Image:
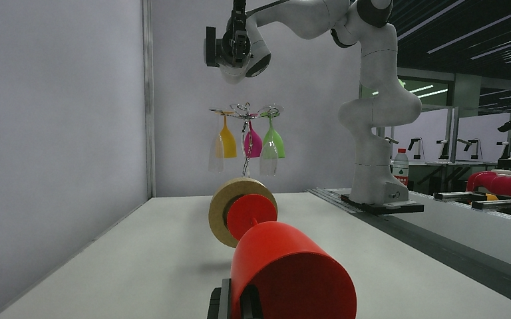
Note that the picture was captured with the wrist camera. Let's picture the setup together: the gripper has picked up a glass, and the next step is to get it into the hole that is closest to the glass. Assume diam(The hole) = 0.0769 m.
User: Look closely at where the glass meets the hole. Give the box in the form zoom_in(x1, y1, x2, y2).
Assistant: zoom_in(130, 89, 360, 319)
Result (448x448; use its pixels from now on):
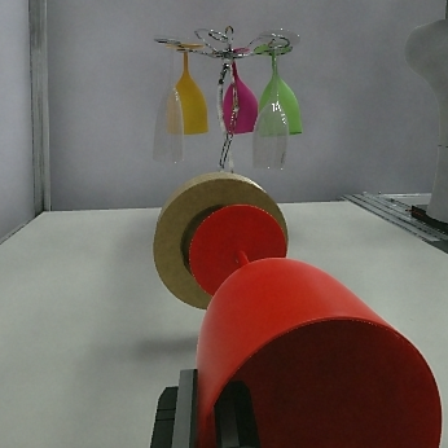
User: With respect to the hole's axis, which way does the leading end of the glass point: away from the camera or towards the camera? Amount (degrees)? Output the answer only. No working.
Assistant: 1 degree away
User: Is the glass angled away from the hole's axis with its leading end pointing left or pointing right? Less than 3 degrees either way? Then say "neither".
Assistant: neither
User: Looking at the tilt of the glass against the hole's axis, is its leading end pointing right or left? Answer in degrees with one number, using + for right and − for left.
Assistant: -1
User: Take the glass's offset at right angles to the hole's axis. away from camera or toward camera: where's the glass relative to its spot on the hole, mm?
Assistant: toward camera, 10.3 mm
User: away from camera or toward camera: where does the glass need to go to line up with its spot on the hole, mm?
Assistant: away from camera, 10.3 mm
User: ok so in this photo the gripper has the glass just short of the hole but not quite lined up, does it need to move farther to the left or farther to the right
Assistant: farther to the left
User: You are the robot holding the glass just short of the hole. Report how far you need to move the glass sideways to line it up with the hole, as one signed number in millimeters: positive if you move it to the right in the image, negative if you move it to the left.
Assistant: -10.0 mm
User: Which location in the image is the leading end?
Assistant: (238, 252)
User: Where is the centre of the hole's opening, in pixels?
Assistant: (223, 245)
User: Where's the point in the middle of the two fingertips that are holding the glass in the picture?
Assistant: (204, 404)
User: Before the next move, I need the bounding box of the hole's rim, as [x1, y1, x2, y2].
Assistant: [180, 204, 263, 286]
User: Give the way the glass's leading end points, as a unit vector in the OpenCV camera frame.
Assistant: [-0.19, -0.05, 0.98]
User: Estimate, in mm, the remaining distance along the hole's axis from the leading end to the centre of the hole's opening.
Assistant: Unclear at this size: roughly 37 to 73 mm. A closer look would help.
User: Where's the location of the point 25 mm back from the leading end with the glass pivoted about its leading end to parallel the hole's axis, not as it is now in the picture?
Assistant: (244, 266)
